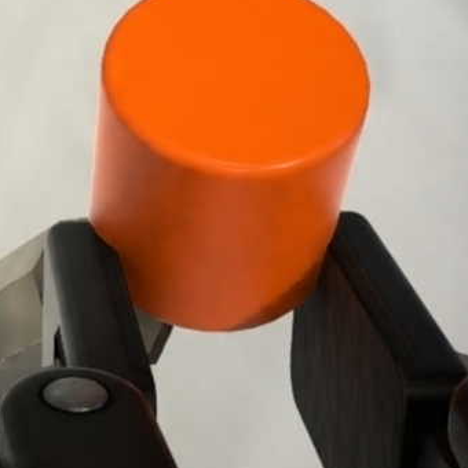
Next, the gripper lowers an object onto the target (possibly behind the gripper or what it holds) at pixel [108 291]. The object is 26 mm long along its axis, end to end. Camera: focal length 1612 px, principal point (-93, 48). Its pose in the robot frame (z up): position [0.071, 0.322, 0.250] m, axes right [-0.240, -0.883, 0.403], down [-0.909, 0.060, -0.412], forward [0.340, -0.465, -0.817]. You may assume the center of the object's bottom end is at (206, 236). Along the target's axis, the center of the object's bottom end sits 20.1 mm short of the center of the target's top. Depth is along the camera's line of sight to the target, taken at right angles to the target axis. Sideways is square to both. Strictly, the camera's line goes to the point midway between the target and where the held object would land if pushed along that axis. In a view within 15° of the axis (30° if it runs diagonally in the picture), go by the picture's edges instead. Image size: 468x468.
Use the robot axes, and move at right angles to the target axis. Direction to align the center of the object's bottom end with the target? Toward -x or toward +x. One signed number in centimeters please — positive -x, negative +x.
0.0

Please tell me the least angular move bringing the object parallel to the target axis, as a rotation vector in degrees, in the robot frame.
[20, -22, 0]

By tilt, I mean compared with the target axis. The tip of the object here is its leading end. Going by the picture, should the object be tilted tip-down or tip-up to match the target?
tip-up

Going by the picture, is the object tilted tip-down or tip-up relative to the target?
tip-down

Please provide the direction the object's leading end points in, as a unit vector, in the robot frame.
[-0.37, -0.33, -0.87]

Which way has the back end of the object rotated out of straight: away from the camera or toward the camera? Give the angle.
Toward the camera, 13.7°

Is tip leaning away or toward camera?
away

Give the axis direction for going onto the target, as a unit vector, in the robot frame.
[0.00, 0.00, -1.00]
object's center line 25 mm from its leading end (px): (233, 76)
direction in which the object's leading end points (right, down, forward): [0.03, 0.67, 0.74]
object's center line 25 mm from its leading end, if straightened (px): (358, 149)
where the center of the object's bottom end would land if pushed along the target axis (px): (107, 292)
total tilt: 29.9°
